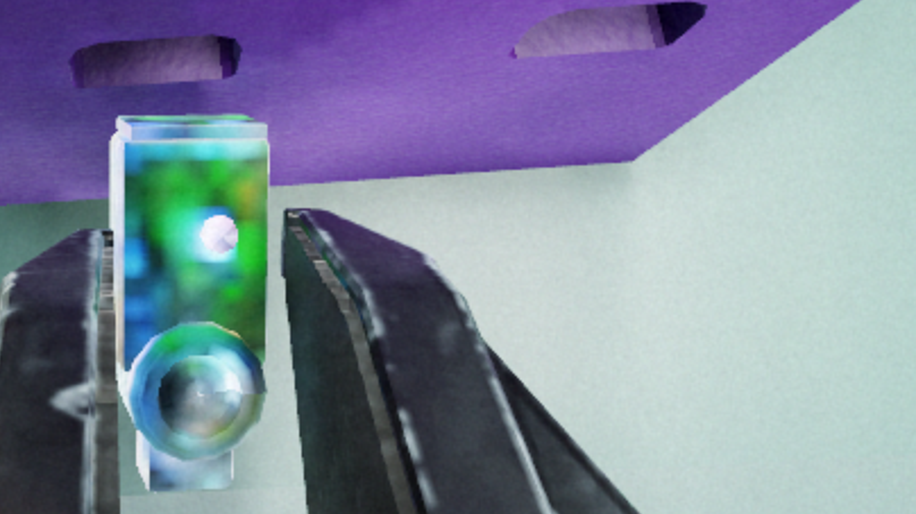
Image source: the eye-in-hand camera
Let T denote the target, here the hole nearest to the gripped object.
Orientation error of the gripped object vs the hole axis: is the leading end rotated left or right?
right

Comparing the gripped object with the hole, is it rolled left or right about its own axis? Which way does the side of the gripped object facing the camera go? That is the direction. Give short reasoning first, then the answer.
Across its leading end, its midline runs from (118, 120) to (260, 118)
Matched to the hole, that would run from (118, 119) to (262, 119)
So it's rolled about 8° right
Answer: right

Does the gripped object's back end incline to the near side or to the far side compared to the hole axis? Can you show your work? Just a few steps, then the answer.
If it were straight, the gripped object would be seen about 72° from end-on
It's seen about 96° from end-on
Its back end leans 96 - 72 = 24° to the far side, so its leading end points to the near side
Answer: far side

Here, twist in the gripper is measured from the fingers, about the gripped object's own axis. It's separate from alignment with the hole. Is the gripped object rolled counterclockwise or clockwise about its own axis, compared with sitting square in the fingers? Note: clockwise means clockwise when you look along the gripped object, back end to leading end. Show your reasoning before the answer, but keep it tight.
Across its leading end, its midline runs from (118, 120) to (260, 118)
Square in the fingers, that would run from (118, 119) to (262, 119)
So it's rolled about 8° clockwise
Answer: clockwise

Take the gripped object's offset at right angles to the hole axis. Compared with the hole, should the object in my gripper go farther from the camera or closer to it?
It should go closer to the camera.

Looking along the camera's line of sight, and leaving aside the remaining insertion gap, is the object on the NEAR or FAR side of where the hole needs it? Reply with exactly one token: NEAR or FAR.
FAR

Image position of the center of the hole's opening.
(154, 62)

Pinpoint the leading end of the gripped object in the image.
(190, 119)

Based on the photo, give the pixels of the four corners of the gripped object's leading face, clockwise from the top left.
(112, 115), (248, 113), (272, 123), (126, 125)

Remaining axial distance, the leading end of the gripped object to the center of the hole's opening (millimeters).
4.0 mm

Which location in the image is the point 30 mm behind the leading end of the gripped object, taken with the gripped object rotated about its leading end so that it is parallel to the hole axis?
(224, 482)

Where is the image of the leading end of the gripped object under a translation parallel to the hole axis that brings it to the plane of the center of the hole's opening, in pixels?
(185, 76)

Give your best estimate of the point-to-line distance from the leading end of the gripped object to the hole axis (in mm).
4.8 mm
